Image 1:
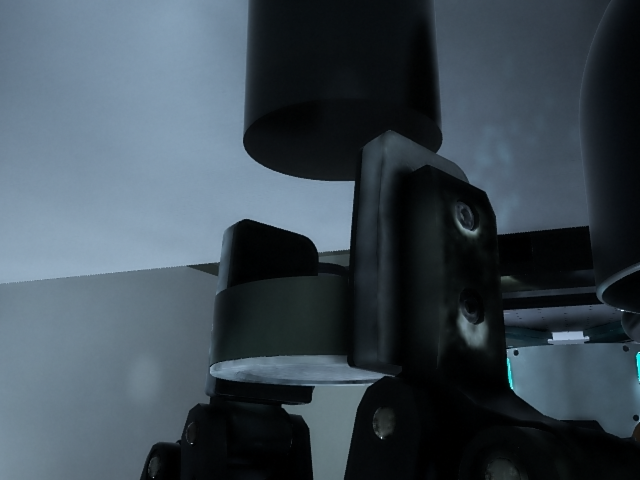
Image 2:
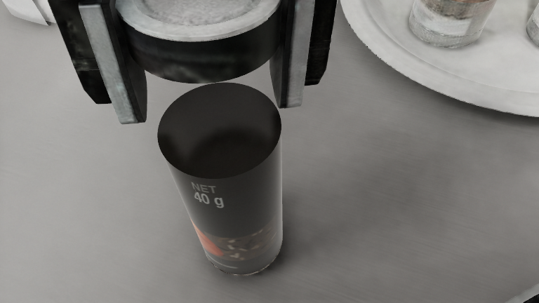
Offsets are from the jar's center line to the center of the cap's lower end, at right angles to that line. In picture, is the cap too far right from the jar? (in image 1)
No
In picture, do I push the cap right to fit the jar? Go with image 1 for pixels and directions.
Yes
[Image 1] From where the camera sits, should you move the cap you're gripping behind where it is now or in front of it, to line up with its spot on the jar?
Behind
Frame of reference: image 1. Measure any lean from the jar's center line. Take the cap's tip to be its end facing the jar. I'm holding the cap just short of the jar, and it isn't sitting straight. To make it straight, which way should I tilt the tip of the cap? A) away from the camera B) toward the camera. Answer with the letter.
B
